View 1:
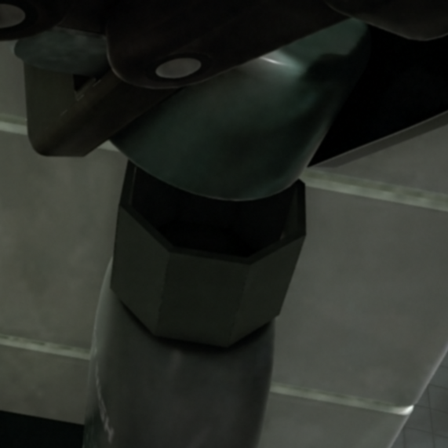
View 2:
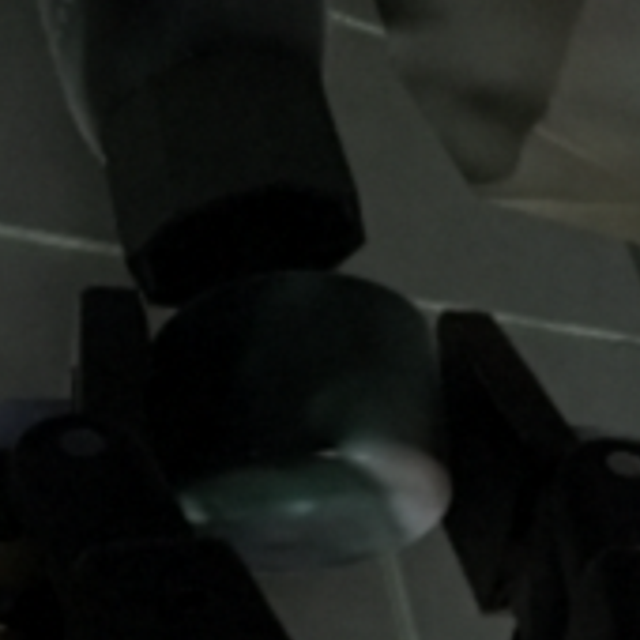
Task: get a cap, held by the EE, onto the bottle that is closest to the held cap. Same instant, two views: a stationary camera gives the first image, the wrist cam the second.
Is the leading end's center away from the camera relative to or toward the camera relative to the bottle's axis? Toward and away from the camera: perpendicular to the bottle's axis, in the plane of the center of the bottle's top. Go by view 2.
away

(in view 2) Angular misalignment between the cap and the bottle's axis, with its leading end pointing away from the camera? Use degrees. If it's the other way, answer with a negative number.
7

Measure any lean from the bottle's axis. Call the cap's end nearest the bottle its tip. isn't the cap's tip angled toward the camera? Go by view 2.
no

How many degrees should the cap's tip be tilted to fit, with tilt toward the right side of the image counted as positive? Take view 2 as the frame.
-9°

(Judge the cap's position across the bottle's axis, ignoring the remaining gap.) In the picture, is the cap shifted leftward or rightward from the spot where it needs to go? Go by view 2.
It's shifted rightward.
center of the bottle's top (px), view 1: (214, 193)
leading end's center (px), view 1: (194, 120)
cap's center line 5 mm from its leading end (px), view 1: (206, 93)
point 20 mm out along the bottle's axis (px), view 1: (236, 86)
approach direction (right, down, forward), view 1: [-0.15, 0.66, 0.74]
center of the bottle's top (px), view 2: (251, 253)
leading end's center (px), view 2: (290, 347)
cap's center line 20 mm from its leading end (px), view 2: (299, 494)
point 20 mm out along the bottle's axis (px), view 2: (289, 399)
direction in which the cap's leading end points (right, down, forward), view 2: [0.05, -0.78, 0.62]
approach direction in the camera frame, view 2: [-0.14, -0.82, 0.56]
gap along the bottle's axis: 11 mm
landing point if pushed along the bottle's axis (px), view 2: (269, 269)
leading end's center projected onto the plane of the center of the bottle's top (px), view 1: (185, 177)
